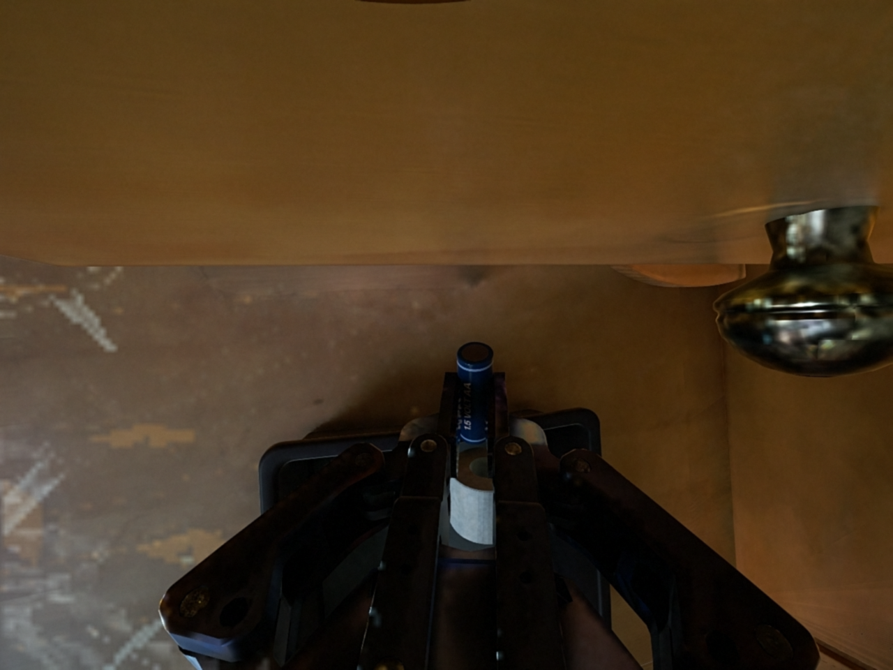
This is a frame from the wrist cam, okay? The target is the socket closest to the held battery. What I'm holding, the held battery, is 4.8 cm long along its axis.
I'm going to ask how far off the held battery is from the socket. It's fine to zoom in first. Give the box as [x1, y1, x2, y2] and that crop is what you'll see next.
[320, 310, 520, 510]
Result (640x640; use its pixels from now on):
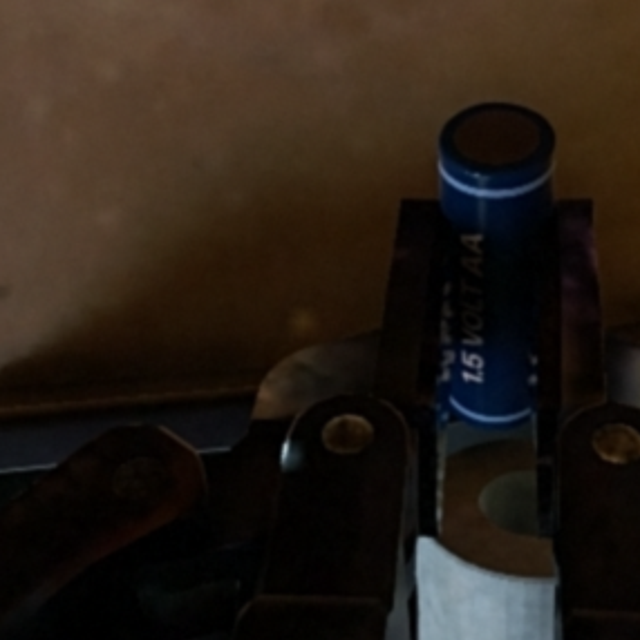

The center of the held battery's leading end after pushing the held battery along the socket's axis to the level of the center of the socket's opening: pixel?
[492, 500]

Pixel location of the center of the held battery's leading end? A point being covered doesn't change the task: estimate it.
[494, 396]

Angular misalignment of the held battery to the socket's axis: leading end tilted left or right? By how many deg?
0.5° right

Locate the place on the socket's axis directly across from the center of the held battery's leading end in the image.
[534, 398]

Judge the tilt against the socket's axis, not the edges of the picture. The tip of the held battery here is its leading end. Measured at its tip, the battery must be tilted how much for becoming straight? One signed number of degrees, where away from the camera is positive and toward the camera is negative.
-19.8°

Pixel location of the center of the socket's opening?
[531, 502]

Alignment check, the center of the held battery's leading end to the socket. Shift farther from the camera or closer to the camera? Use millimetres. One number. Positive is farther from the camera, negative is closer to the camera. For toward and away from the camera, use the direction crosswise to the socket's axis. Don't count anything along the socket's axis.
0.0

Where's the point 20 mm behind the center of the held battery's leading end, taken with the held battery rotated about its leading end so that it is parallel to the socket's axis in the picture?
[496, 268]

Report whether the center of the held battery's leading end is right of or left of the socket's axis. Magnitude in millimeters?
5.7 mm left

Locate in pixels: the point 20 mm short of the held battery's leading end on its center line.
[493, 297]

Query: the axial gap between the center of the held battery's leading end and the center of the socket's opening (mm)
17.2

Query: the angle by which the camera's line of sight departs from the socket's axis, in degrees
55.3

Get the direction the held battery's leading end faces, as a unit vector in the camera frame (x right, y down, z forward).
[0.05, 0.81, 0.58]
